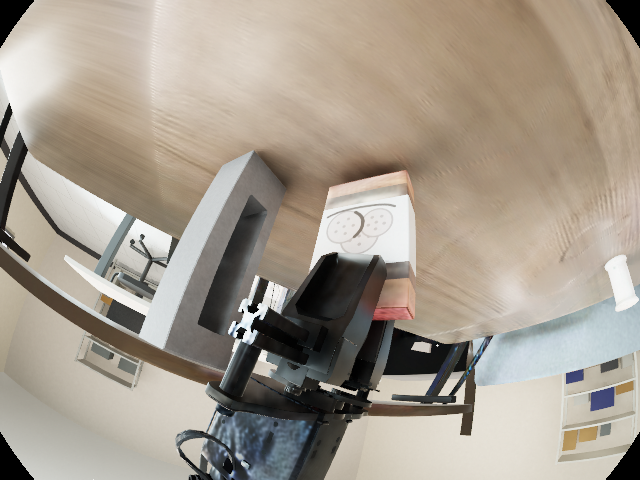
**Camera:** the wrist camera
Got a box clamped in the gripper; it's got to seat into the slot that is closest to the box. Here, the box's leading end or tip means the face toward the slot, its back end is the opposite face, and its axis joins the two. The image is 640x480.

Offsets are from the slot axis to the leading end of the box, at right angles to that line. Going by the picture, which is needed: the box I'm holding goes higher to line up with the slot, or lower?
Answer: lower
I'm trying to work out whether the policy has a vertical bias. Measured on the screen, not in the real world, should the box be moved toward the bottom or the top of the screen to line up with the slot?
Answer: Bottom
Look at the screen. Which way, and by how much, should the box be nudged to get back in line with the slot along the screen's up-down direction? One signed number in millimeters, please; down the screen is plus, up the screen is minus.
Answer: +1.3 mm
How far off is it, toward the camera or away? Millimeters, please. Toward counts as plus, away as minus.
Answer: -30.4 mm
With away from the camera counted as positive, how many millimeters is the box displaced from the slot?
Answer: 30.4 mm
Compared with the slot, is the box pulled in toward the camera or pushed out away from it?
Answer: Pushed out
